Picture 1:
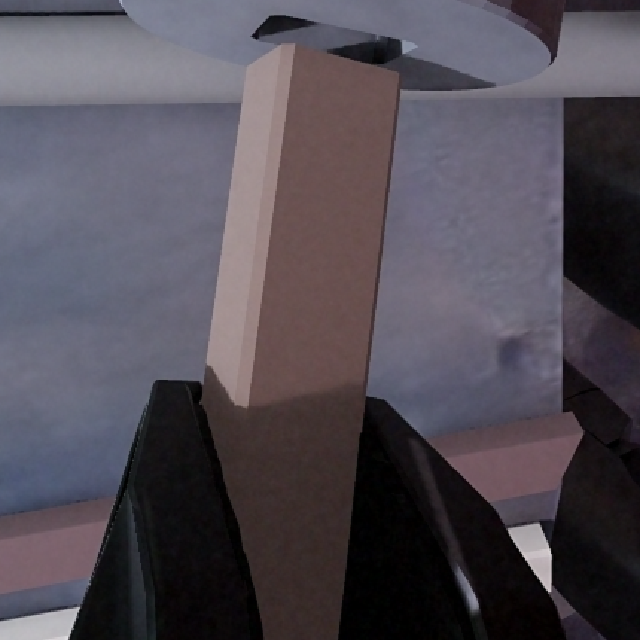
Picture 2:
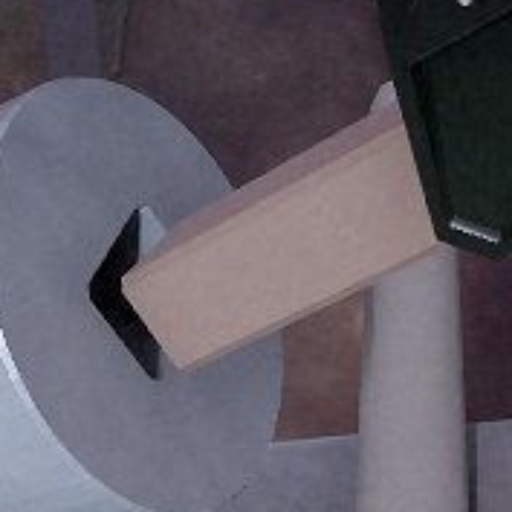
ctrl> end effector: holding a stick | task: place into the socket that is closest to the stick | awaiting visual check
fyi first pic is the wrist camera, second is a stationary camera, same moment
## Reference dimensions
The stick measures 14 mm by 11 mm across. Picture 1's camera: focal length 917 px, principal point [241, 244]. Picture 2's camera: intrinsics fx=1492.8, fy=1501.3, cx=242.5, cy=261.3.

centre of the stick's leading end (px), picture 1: [323, 71]
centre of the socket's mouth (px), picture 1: [331, 41]
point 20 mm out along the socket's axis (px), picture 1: [301, 230]
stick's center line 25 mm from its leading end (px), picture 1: [293, 305]
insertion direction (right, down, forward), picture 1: [0.16, -0.99, 0.01]
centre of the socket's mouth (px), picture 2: [149, 290]
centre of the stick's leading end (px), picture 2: [182, 295]
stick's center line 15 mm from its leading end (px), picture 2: [296, 236]
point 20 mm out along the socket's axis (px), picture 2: [315, 230]
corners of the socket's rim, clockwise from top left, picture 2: [141, 197], [208, 289], [157, 388], [83, 291]
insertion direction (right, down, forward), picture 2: [-0.79, 0.28, 0.54]
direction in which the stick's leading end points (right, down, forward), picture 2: [-0.72, 0.37, 0.59]
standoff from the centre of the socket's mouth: 2.9 mm
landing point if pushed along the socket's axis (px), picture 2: [160, 303]
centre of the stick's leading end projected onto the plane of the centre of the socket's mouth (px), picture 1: [327, 45]
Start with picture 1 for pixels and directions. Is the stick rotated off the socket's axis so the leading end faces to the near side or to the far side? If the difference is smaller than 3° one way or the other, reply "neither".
far side
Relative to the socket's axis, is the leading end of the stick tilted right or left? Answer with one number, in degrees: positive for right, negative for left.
-2
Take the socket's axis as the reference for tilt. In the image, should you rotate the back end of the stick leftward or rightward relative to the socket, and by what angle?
Leftward, 2°
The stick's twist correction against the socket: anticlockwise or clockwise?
The twist correction is anticlockwise.
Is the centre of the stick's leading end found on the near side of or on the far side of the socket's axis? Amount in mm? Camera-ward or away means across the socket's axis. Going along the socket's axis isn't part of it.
far side, 1.8 mm
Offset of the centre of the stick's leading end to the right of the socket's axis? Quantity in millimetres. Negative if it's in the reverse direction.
-0.3
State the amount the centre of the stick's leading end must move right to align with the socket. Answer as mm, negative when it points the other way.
0.3
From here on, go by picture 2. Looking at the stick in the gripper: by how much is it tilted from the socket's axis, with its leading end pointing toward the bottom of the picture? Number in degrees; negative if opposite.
6
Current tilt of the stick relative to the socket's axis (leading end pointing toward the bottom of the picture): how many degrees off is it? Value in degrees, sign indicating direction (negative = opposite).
6
